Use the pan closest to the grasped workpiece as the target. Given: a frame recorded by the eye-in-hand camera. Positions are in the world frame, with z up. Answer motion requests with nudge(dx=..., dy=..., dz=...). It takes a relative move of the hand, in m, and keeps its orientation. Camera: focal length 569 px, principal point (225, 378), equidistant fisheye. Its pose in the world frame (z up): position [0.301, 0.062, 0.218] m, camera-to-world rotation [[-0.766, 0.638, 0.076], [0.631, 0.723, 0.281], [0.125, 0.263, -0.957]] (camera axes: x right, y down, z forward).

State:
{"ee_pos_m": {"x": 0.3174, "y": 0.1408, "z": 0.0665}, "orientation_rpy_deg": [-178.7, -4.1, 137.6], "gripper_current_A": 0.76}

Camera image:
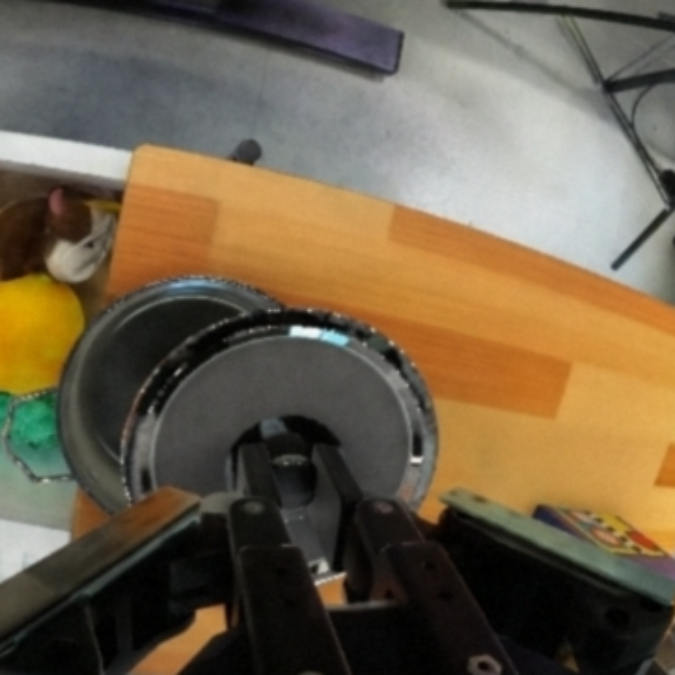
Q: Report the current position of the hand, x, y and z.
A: {"x": 0.3174, "y": 0.1408, "z": 0.0665}
